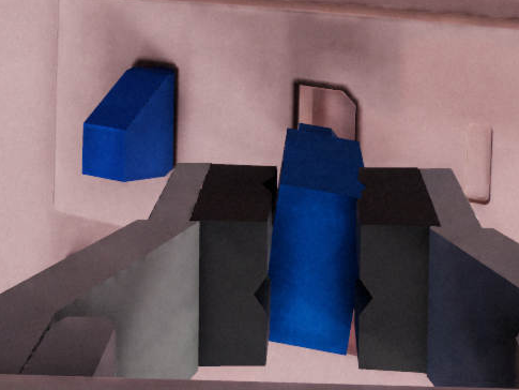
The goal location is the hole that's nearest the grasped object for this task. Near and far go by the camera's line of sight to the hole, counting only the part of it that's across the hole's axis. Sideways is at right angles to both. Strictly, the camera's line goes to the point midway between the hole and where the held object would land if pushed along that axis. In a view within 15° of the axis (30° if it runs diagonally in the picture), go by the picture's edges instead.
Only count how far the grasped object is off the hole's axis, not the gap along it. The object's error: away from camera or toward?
Away from the camera.
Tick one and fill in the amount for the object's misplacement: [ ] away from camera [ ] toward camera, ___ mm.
Away from camera, 1 mm
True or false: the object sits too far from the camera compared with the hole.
True
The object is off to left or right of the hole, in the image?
Right
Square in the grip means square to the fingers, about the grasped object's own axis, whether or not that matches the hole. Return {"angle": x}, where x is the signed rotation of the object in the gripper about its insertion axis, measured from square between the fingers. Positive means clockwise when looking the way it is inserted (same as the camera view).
{"angle": 9}
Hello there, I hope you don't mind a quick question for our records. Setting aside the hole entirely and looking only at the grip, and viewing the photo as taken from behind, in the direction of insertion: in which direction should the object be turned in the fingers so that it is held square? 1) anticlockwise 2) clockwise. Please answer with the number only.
1
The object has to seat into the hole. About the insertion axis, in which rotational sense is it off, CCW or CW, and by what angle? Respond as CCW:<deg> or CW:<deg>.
CW:8
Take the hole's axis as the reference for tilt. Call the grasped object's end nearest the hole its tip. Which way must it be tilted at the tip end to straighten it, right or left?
right
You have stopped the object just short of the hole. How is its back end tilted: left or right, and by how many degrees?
Right, 14°
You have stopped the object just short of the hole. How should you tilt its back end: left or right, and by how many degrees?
Left, 14°
